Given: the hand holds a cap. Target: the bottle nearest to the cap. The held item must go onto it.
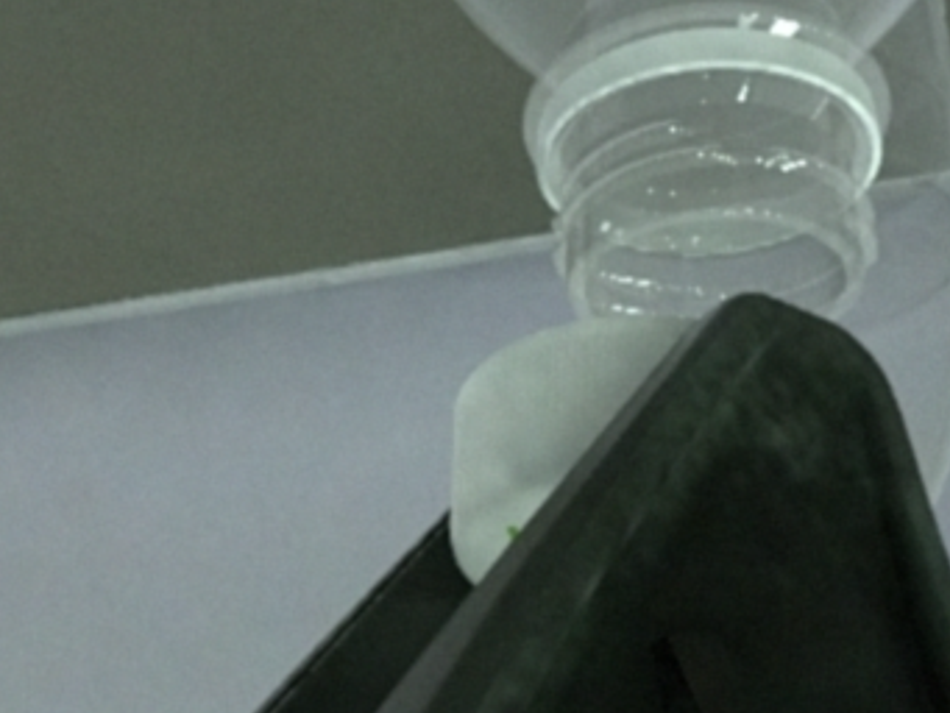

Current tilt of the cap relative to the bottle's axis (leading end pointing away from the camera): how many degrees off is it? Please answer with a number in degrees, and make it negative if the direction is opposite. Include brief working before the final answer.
If it were straight, the cap would be seen about 65° from end-on
It's seen about 58° from end-on
Its tail end leans 65 - 58 = 7° closer to the camera, so its leading end points farther from the camera
=> +7

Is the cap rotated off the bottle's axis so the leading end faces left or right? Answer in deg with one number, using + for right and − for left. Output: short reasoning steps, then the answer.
Leading end at (642, 422)
10 mm back along its center line: (644, 533)
If it were straight, that would be at (646, 539)
The difference has a component of 1.3 px left
At about 13.02 px/mm, that's 1.3 / 13.02 = 0.1 mm
Its tail end leans asin(0.1 / 10) = 1° that way, so its leading end points right
=> +1

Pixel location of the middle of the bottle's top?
(713, 289)

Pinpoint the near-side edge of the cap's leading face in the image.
(634, 312)

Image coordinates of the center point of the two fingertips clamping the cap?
(540, 415)

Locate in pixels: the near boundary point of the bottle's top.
(713, 209)

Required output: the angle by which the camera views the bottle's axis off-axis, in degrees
60

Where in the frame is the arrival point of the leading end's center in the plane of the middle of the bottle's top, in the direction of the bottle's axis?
(638, 290)
